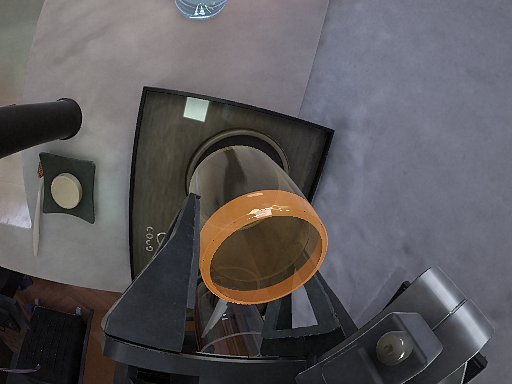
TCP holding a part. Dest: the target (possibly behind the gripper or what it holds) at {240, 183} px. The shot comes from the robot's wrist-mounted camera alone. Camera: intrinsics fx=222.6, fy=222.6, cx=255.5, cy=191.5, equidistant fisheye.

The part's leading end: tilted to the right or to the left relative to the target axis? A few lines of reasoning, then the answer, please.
Leading end at (236, 191)
50 mm back along its center line: (253, 229)
If it were straight, that would be at (257, 227)
The difference has a component of 4.3 px to the left
At about 1.7 px/mm, that's 4.3 / 1.7 = 2.5 mm
Its tail end leans asin(2.5 / 50) = 3° that way, so its leading end points to the right
So: Right
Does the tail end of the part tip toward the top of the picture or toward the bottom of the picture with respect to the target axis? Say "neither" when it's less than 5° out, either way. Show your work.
Leading end at (236, 191)
50 mm back along its center line: (253, 229)
If it were straight, that would be at (257, 227)
The difference has a component of 1.3 px toward the bottom of the picture
At about 1.44 px/mm, that's 1.3 / 1.44 = 0.9 mm
Its tail end leans asin(0.9 / 50) = 1° that way, so its leading end points toward the top of the picture
So: neither
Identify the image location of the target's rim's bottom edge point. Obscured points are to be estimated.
(241, 225)
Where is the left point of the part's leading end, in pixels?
(189, 196)
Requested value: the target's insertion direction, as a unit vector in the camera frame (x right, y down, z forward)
[-0.31, -0.41, 0.86]
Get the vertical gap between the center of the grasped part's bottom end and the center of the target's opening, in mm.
18.6 mm
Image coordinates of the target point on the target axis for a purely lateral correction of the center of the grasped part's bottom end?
(246, 192)
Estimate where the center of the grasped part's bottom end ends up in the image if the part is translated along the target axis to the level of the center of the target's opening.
(231, 182)
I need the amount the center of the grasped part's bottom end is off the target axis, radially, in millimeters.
7.9 mm
